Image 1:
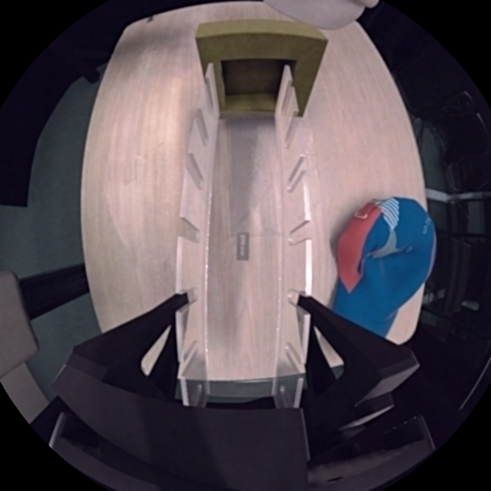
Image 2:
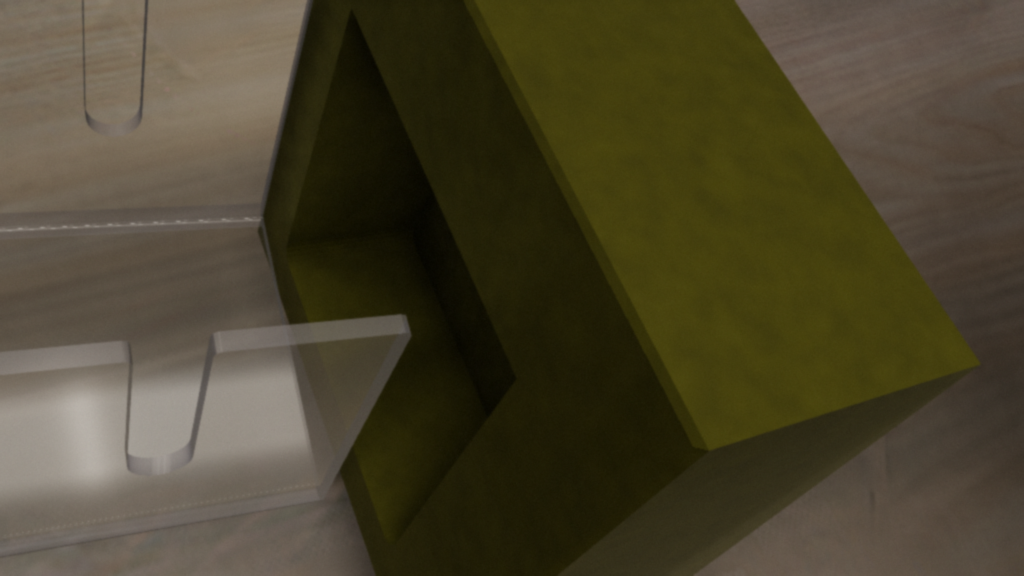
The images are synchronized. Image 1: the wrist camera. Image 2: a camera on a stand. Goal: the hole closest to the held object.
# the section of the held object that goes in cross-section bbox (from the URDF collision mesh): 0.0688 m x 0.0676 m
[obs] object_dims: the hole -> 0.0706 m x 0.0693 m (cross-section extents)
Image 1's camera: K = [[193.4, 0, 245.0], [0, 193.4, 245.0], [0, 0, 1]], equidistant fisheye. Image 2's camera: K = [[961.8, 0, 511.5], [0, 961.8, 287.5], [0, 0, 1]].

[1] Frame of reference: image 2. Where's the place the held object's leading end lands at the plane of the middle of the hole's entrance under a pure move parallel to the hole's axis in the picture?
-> (354, 251)
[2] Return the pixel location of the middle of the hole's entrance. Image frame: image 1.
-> (257, 86)
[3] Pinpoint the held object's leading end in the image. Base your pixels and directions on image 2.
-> (317, 257)
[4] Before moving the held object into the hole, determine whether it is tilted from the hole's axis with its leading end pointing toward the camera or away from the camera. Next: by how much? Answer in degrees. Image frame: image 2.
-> toward, 3°
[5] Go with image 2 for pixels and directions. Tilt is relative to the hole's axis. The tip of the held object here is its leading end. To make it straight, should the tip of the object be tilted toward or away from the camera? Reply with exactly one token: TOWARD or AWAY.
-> AWAY
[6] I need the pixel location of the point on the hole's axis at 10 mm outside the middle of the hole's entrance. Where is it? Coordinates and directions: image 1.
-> (258, 91)
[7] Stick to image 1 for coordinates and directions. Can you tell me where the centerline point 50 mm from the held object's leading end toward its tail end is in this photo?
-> (247, 124)
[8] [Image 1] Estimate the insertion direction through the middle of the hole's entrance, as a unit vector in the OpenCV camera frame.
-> [-0.08, -0.99, 0.12]
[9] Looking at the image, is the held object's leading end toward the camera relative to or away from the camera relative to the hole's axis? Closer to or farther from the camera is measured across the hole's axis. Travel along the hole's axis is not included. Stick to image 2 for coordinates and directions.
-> away
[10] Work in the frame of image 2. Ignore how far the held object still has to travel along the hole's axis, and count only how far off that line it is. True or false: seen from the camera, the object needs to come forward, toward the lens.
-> True
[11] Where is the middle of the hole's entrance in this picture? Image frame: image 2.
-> (372, 300)
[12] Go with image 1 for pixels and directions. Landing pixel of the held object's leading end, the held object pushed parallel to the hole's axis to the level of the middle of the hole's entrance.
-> (247, 86)
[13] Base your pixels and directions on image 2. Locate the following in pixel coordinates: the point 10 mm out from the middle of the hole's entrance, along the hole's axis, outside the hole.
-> (317, 310)
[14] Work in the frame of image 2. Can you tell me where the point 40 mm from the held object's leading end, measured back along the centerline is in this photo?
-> (67, 273)
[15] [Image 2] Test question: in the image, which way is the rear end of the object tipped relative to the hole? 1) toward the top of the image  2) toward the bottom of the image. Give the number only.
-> 1
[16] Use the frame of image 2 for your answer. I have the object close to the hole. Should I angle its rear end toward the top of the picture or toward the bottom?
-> Bottom
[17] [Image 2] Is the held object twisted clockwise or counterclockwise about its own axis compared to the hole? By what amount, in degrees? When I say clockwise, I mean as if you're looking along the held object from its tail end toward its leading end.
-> clockwise, 2°
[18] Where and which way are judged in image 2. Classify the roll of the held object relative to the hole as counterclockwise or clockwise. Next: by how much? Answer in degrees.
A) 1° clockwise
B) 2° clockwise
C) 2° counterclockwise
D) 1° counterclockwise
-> B
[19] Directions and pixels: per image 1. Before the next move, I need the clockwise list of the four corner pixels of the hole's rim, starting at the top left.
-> (218, 60), (297, 60), (286, 109), (225, 111)
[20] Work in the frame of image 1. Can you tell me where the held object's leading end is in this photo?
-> (247, 89)
